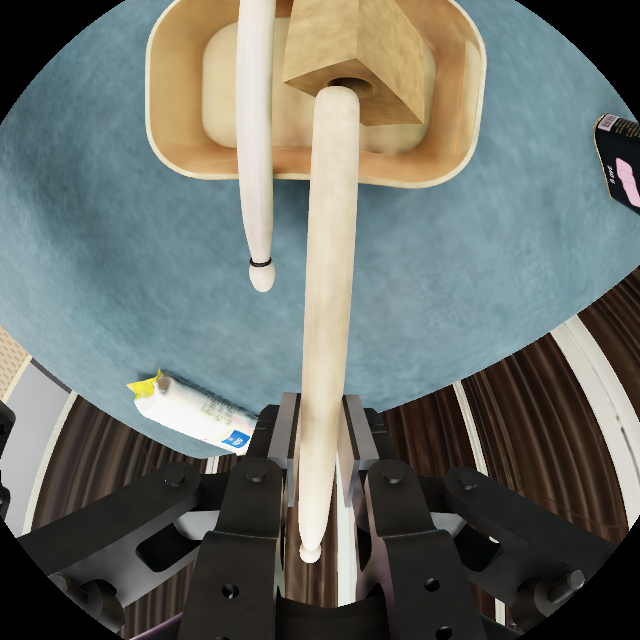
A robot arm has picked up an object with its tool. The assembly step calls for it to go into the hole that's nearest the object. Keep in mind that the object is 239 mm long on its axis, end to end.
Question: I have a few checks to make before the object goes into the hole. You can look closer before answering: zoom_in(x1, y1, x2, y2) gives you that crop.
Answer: zoom_in(270, 50, 440, 220)
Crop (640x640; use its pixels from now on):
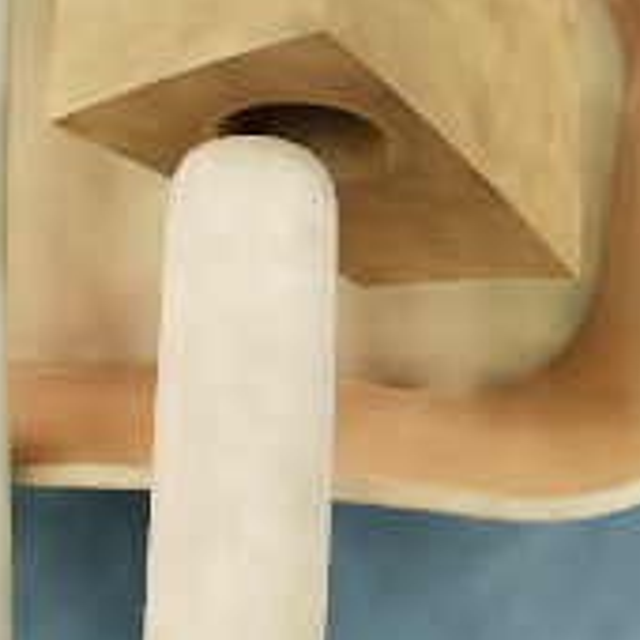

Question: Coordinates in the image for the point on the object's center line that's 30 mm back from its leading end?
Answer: (241, 427)

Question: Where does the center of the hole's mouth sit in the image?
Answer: (303, 144)

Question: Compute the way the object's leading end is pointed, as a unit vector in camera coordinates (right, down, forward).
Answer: [0.05, -0.97, -0.22]

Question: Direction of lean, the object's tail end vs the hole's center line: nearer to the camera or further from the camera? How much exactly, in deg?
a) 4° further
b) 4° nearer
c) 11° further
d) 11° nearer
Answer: d

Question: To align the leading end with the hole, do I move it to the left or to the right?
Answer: Right

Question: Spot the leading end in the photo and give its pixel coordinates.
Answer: (254, 165)

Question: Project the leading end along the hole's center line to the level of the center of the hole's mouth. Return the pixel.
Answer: (256, 138)

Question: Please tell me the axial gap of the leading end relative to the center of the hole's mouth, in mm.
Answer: 3.4 mm

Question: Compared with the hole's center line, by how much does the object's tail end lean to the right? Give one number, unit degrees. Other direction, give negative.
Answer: 1
